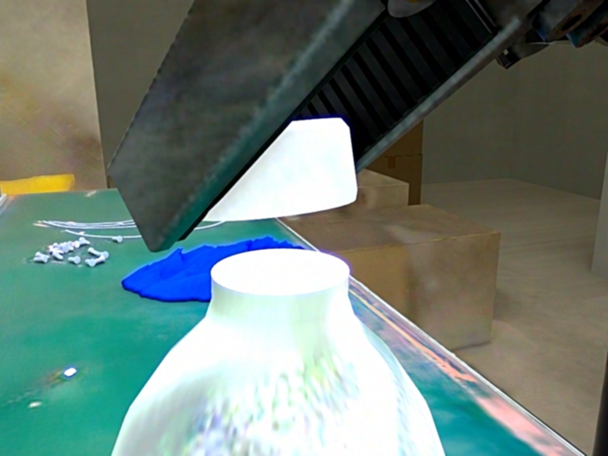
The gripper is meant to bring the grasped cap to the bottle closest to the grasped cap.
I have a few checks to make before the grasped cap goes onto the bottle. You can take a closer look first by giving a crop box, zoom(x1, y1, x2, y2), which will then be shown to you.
zoom(110, 90, 410, 390)
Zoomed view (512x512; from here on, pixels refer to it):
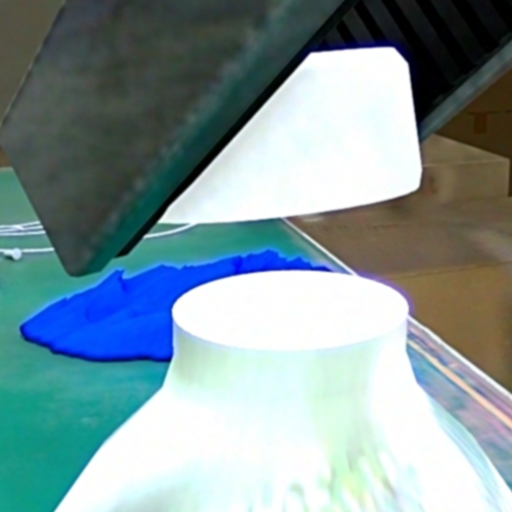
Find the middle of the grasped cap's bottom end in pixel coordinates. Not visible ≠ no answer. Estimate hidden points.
(280, 199)
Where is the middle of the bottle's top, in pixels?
(290, 305)
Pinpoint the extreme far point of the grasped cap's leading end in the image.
(282, 185)
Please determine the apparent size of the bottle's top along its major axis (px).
235 px
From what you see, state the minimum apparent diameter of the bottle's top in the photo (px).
78 px
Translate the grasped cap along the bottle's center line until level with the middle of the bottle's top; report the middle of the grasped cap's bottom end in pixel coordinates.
(281, 302)
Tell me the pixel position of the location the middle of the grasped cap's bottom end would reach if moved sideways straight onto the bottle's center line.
(289, 201)
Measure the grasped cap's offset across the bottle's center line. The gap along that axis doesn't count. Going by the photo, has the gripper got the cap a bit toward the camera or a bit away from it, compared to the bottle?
A bit away from the camera, 1 mm.
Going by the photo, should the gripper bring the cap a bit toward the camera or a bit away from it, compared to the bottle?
A bit toward the camera, 1 mm.
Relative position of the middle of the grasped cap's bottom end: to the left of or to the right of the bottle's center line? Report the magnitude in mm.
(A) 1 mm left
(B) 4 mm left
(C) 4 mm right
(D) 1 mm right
A
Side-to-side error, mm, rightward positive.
-1 mm
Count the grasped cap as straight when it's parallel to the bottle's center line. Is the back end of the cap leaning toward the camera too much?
No
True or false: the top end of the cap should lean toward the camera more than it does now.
True
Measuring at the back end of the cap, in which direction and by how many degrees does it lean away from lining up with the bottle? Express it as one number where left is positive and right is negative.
+6°
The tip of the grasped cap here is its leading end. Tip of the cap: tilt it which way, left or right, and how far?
6° to the left
